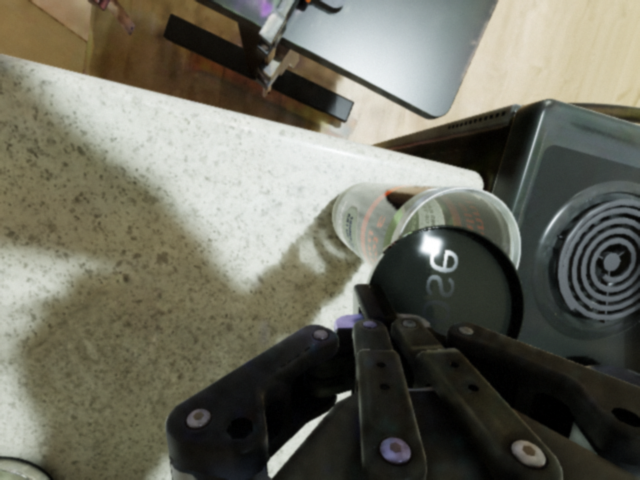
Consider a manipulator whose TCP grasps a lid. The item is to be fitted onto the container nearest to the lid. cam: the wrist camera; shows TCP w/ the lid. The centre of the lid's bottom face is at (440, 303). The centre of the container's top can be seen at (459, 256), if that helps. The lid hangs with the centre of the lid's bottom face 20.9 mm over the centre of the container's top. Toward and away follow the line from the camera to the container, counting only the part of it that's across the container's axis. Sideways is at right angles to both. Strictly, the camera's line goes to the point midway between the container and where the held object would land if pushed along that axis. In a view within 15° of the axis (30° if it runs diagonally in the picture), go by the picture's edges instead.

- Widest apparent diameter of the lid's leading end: 156 px
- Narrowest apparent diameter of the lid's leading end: 151 px
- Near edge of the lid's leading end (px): (372, 267)
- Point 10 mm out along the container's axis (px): (469, 260)
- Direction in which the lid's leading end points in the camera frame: [-0.05, 0.02, 1.00]
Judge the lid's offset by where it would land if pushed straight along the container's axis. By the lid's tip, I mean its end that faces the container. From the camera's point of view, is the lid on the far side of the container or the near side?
The near side
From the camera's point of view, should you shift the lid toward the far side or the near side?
The far side
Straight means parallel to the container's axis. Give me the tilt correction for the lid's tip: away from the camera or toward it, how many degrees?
Toward the camera, 10°
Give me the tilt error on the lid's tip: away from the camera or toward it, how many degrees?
Away from the camera, 10°
